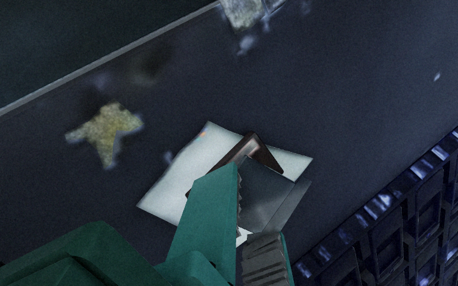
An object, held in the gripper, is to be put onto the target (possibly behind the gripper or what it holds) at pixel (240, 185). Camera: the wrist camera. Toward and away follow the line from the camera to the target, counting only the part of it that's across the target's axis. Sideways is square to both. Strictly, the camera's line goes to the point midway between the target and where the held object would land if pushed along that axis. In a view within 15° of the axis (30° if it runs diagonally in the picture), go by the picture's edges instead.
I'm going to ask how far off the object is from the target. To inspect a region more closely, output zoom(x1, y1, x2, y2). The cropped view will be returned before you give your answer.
zoom(140, 110, 310, 280)
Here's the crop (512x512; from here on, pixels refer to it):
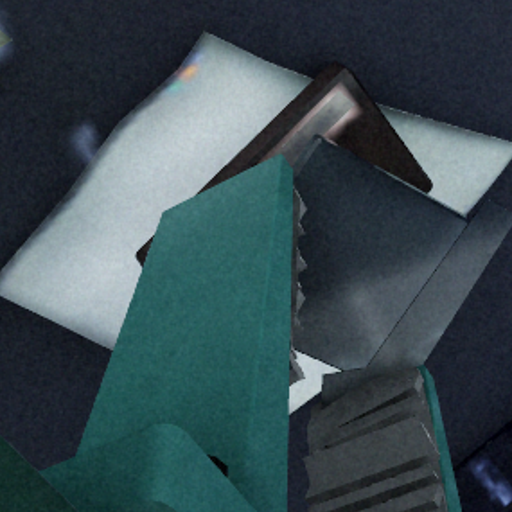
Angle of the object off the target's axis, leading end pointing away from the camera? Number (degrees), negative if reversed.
12.5
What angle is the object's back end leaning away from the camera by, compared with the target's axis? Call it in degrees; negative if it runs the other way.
-12.5
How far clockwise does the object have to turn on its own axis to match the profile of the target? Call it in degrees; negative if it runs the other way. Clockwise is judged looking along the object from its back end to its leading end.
19.0
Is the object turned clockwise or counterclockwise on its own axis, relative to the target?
Counterclockwise
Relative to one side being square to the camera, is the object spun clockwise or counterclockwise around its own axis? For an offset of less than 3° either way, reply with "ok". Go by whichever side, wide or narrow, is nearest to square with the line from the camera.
Counterclockwise
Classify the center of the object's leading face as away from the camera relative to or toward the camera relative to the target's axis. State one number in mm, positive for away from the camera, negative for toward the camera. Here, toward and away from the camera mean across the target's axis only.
-0.6
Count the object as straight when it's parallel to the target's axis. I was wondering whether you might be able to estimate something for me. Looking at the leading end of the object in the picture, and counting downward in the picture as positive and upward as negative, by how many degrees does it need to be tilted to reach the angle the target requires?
+9.6°
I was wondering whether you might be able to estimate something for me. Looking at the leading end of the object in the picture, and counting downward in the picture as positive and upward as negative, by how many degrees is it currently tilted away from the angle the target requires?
-9.6°
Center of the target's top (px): (302, 226)
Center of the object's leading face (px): (336, 258)
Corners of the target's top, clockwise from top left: (140, 272), (350, 66), (438, 187), (259, 370)
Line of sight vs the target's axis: 42.4°
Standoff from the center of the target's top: 13.3 mm
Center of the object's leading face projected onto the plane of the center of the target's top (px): (301, 224)
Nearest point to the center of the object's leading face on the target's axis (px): (337, 260)
